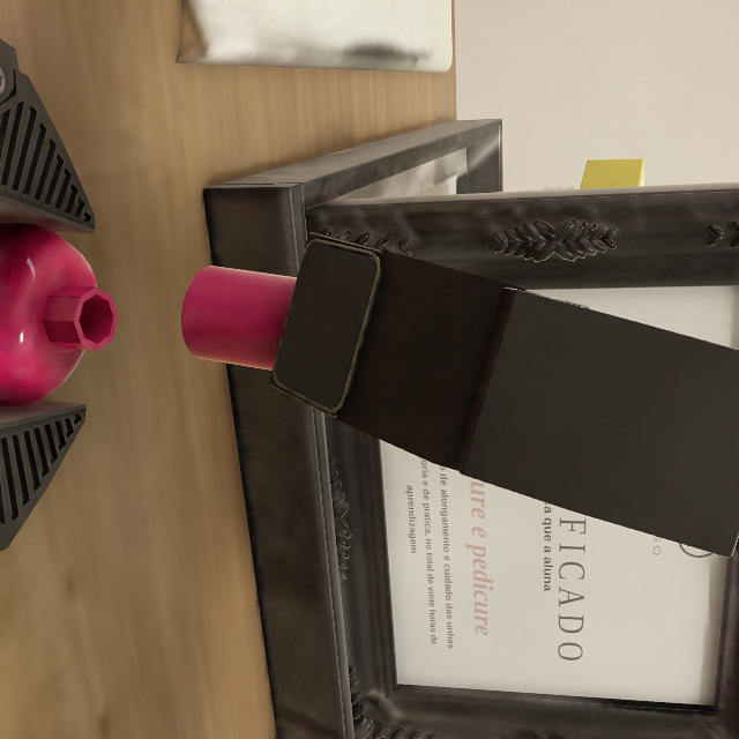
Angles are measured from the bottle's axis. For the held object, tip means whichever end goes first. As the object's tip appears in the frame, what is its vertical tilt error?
Tip tilted up
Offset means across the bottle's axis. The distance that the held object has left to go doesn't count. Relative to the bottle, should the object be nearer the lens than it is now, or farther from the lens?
Farther
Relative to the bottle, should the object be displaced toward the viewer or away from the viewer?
Away from the viewer
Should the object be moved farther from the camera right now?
Yes
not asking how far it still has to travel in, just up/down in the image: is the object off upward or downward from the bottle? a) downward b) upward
b
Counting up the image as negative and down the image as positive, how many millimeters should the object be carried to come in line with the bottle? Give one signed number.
+3 mm
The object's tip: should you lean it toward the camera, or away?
away
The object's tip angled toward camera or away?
toward
